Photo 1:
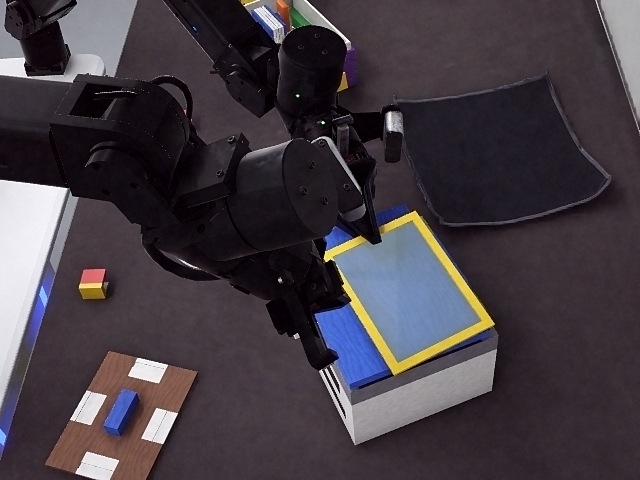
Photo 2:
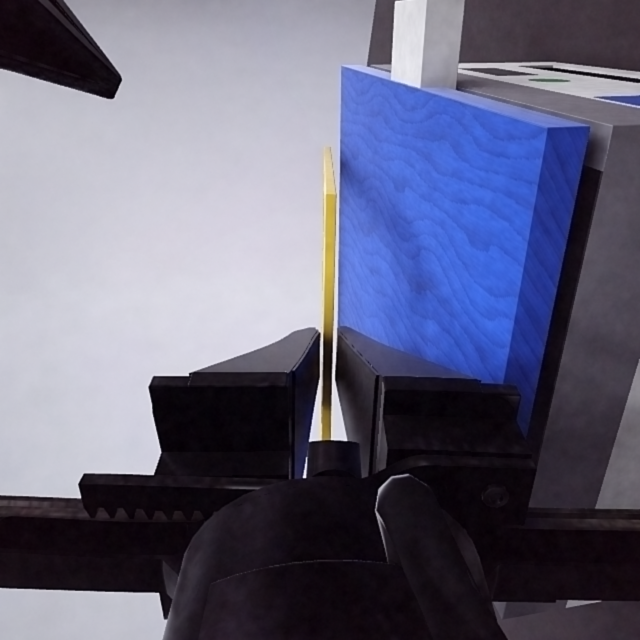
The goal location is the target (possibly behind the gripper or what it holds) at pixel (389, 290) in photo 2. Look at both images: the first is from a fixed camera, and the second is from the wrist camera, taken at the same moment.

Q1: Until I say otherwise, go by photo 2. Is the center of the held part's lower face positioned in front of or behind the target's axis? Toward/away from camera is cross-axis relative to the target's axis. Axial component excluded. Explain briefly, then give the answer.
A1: Photo 2: leading end at (330, 288), target at (389, 290)
Photo 1: leading end at (405, 289), target at (383, 284)
Let g be the gap along the axis, d the offset away from photo 2's camera, and s the offset downward in photo 2
s ≈ -2.6 mm
In photo 2 it looks 25.1 mm out along the axis: 0.96 g + 0.29 d = 25.1
In photo 1 it looks 19.8 mm across the axis (right is positive): 0.75 d + 0.67 s = 19.8
Solving: g = 17.5 mm, d = 28.7 mm
=> behind

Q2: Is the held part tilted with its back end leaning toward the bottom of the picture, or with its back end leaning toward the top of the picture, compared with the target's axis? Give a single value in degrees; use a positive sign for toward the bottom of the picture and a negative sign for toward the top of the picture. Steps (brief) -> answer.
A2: Leading end at (330, 288)
10 mm back along its center line: (306, 288)
If it were straight, that would be at (307, 290)
The difference has a component of 2.2 px toward the top of the picture
At about 2.33 px/mm, that's 2.2 / 2.33 = 0.9 mm
Its back end leans asin(0.9 / 10) = 5° that way, so its leading end points toward the bottom of the picture
=> -5

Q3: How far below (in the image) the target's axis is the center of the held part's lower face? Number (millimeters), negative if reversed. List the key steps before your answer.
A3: Leading end at (330, 288), target at (389, 290)
Gap along the axis ≈ 17.6 mm
Pushed straight on, it lands at (369, 285)
Its miss has a component of 6.3 px toward the top of the picture
Scale that way ≈ 2.43 px/mm
Offset = 6.3 / 2.43 = 2.6 mm
=> -2.6

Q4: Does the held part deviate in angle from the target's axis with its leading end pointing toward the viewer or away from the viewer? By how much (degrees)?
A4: 10° toward
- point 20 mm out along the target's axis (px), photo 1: (383, 271)
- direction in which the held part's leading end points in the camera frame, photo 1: [0.01, 0.53, 0.85]
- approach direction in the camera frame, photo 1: [0.08, 0.67, 0.74]
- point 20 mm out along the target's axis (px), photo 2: (338, 294)
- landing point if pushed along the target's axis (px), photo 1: (405, 301)
